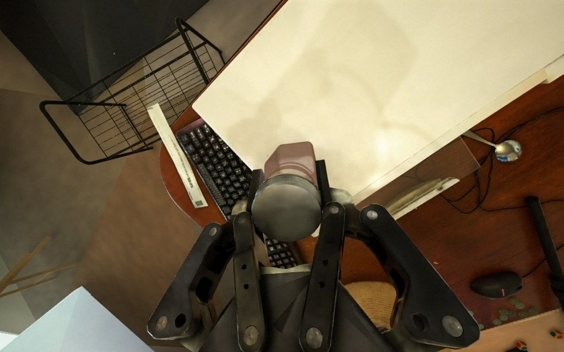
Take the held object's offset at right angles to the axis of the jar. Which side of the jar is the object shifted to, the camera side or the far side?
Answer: The far side, 2 mm.
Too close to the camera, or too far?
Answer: Too far.
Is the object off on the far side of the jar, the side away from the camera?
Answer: Yes
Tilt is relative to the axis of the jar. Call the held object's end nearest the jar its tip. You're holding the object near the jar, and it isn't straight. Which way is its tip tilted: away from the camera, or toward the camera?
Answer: toward
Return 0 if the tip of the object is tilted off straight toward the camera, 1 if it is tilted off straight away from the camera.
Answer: 0
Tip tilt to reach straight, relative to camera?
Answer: 7° away from the camera.
